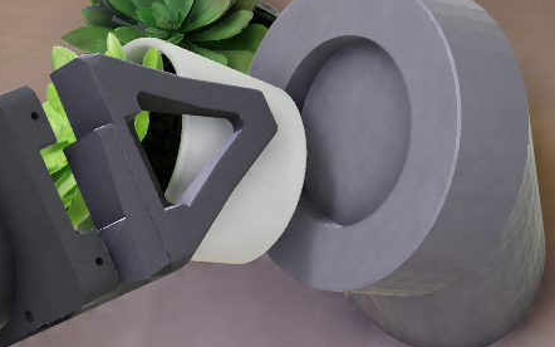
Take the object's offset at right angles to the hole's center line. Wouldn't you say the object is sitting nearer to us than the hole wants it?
No
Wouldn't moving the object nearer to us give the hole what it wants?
Yes
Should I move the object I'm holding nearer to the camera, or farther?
I should move it nearer.
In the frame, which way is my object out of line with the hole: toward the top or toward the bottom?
bottom
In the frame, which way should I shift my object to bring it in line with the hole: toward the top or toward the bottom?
top
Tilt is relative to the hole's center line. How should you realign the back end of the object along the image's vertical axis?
Tilt it down
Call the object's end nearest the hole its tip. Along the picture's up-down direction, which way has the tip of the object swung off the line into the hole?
Downward
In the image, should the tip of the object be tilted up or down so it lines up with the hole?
up
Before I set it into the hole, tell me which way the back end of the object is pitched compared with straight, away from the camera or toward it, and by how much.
Away from the camera by 9.0°
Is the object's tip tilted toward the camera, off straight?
Yes.
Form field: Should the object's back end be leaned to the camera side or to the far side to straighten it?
The back end should be leaned 9.0° to the camera side.
